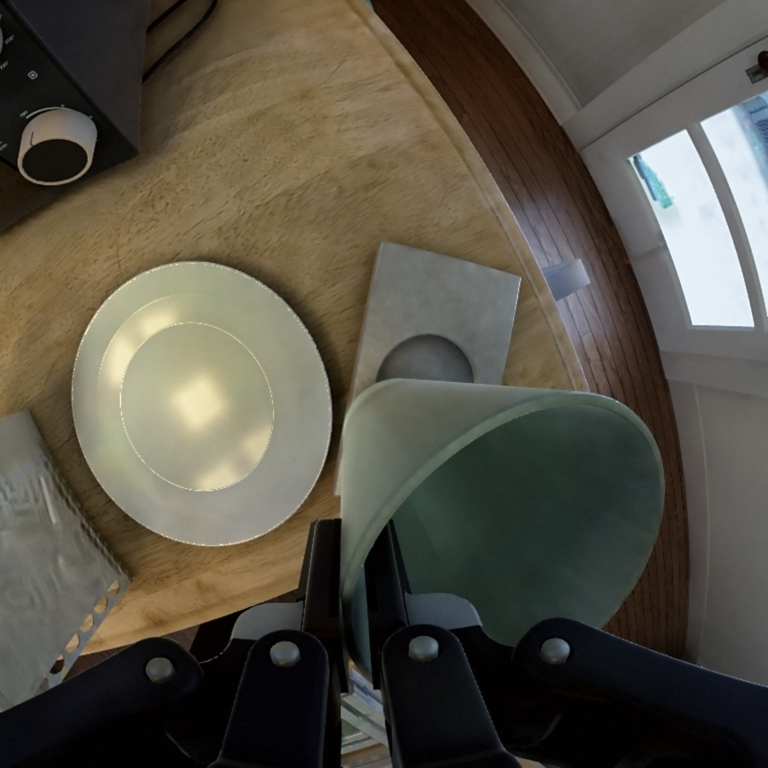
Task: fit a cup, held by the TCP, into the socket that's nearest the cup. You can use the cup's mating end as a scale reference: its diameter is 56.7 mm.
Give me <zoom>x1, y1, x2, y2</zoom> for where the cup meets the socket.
<zoom>150, 250, 610, 710</zoom>
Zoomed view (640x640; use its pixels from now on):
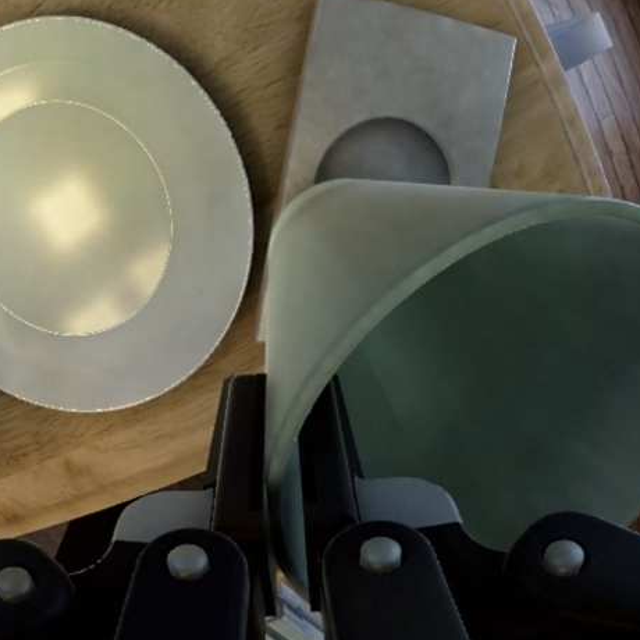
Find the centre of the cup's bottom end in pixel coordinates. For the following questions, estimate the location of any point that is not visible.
(342, 251)
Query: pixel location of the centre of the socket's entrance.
(388, 192)
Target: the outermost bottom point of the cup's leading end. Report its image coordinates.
(340, 318)
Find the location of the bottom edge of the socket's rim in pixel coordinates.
(387, 266)
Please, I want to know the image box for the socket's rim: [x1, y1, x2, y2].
[312, 116, 459, 265]
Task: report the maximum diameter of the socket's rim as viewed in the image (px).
151
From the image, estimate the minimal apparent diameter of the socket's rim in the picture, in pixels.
145
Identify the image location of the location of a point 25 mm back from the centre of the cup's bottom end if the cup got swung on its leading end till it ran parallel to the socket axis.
(353, 270)
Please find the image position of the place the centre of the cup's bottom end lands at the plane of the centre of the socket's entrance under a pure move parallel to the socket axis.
(339, 246)
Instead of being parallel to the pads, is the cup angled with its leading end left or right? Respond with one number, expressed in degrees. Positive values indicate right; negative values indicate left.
-8
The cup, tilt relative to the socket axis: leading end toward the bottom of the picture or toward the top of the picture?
up
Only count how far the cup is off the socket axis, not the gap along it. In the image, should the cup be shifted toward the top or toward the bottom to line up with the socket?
Toward the top
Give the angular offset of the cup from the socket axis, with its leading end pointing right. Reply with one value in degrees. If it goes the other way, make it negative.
-6
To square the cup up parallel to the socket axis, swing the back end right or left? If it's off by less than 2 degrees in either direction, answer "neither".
left
